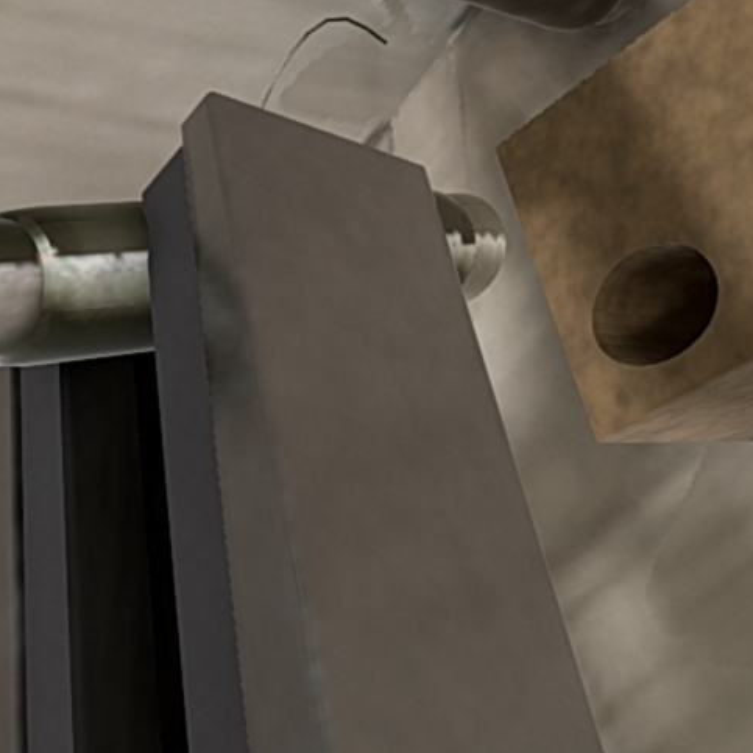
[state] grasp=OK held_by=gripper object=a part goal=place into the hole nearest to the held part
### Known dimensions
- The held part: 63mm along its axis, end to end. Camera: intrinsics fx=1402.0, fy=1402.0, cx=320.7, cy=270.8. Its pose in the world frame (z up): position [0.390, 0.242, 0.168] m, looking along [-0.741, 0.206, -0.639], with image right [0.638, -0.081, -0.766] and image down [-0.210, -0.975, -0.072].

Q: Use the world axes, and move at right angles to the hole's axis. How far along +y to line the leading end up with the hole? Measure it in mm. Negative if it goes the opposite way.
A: -5
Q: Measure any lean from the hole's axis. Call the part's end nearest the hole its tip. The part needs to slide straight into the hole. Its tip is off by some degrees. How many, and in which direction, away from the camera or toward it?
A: 4 degrees, away from the camera.
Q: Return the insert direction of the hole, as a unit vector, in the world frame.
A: [0.00, 0.00, -1.00]
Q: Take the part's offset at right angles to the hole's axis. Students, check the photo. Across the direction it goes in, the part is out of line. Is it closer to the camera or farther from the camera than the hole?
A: Farther
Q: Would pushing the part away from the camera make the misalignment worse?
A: Yes
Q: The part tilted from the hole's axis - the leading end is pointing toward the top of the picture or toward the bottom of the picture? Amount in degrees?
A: 8 deg up
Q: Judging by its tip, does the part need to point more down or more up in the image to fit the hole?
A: down
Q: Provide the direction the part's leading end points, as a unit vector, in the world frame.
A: [-0.03, 0.15, -0.99]
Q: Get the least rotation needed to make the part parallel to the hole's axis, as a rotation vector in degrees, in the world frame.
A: [-9, -2, 0]
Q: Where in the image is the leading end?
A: x=451, y=250
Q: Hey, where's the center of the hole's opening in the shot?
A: x=652, y=304
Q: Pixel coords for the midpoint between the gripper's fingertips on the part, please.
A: x=200, y=290
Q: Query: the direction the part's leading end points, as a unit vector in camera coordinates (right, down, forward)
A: [0.72, -0.07, 0.69]
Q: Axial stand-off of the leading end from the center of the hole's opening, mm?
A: 29 mm
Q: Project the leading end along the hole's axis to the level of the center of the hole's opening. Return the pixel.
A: x=622, y=270
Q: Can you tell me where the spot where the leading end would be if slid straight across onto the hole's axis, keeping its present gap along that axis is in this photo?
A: x=480, y=289
